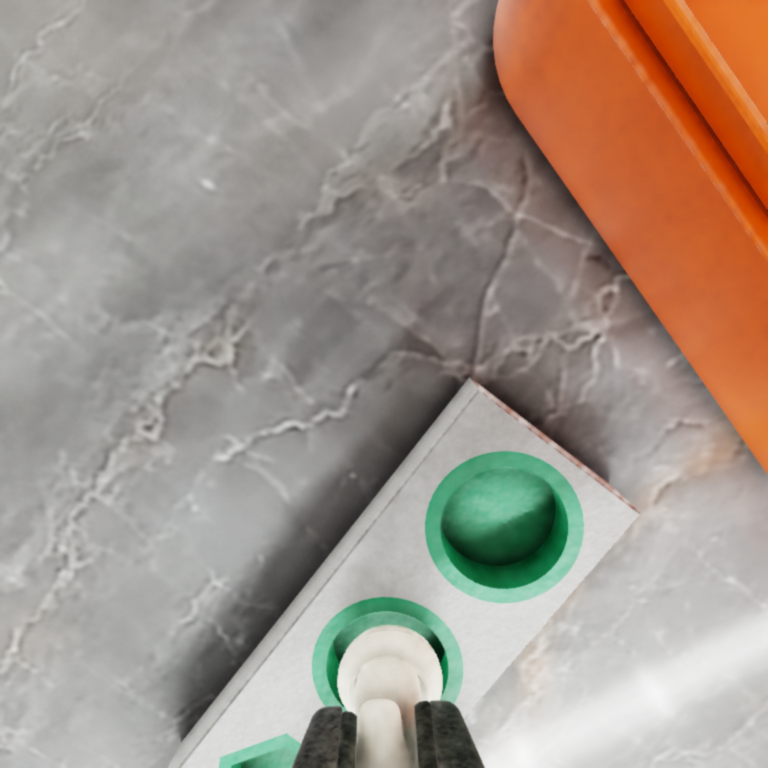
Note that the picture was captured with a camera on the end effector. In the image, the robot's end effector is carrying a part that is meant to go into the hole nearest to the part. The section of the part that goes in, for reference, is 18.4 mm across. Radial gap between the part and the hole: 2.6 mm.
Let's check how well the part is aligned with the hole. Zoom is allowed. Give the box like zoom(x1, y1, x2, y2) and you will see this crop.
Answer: zoom(250, 450, 560, 760)
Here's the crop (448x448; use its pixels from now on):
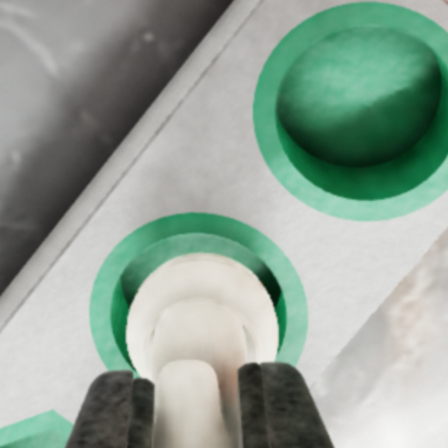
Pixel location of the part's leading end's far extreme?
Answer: [198, 377]
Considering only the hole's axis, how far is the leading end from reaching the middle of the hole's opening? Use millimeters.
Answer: 7.4 mm
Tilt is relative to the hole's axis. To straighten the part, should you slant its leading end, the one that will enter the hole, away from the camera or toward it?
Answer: away
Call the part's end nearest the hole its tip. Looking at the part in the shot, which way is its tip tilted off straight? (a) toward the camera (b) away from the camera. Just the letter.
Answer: a
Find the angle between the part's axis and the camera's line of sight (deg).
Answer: 34°
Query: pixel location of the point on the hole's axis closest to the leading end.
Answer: [195, 350]
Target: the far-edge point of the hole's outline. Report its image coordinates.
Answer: [192, 398]
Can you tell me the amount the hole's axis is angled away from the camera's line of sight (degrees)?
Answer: 31°
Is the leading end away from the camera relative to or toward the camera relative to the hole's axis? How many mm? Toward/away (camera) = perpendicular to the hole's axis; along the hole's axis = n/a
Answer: toward, 5.0 mm
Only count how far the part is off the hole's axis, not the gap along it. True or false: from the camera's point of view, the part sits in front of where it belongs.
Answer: True
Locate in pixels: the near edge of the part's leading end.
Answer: [207, 248]
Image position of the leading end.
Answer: [203, 313]
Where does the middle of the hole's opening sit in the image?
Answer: [198, 316]
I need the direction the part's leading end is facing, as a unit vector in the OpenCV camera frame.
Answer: [0.04, -0.16, 0.99]
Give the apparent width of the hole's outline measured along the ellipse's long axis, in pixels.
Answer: 177 px
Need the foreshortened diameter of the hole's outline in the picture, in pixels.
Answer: 164 px
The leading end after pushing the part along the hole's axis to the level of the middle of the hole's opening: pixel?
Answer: [205, 282]
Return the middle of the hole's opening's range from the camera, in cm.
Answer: 13.4 cm
